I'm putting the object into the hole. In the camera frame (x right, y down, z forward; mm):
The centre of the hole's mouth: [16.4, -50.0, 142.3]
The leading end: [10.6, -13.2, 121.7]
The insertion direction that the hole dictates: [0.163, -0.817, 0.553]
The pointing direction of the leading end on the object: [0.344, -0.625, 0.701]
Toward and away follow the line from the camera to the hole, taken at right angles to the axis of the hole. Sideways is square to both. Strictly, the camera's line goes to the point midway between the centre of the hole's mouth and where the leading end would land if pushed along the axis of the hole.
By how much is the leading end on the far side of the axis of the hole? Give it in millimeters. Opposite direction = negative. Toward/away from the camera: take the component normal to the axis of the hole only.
+3.5
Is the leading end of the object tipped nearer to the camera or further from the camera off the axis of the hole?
Further
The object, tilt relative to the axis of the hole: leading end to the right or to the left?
Right
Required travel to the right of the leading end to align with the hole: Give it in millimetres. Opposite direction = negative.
-1.2
